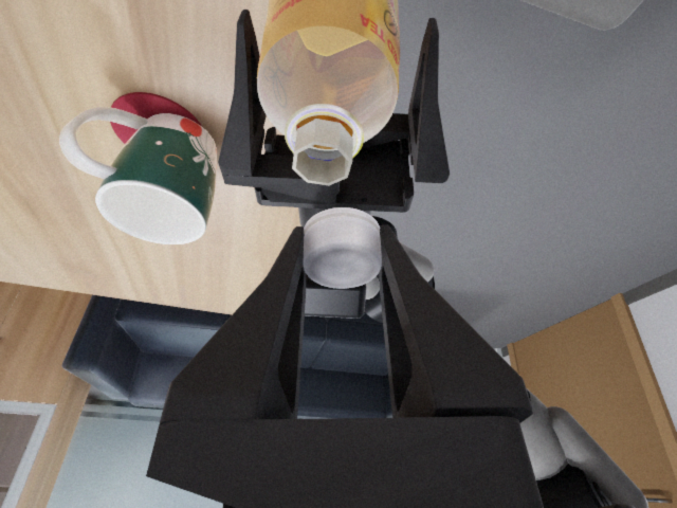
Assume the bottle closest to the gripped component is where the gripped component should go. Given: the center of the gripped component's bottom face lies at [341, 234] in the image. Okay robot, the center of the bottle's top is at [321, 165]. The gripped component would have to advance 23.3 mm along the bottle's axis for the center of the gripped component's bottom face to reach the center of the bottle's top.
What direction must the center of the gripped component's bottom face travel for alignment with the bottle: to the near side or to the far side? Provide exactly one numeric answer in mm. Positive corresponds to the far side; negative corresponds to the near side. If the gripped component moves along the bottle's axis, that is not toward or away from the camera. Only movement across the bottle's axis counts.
-12.7
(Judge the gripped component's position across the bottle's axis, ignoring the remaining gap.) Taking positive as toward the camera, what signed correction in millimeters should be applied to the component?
+12.7 mm
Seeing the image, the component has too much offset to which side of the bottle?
The right
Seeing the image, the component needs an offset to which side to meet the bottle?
The left
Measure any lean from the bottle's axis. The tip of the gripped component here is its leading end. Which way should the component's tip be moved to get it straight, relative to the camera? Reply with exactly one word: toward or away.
toward
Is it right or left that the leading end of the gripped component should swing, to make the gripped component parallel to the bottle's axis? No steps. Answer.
Right
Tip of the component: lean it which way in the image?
Right
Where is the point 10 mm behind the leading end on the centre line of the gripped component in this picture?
[342, 255]
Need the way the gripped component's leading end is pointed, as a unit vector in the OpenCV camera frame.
[-0.01, -0.79, 0.61]
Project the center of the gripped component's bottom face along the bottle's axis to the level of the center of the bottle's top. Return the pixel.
[343, 188]
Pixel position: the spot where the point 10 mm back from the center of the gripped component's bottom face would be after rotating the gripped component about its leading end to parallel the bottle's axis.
[340, 257]
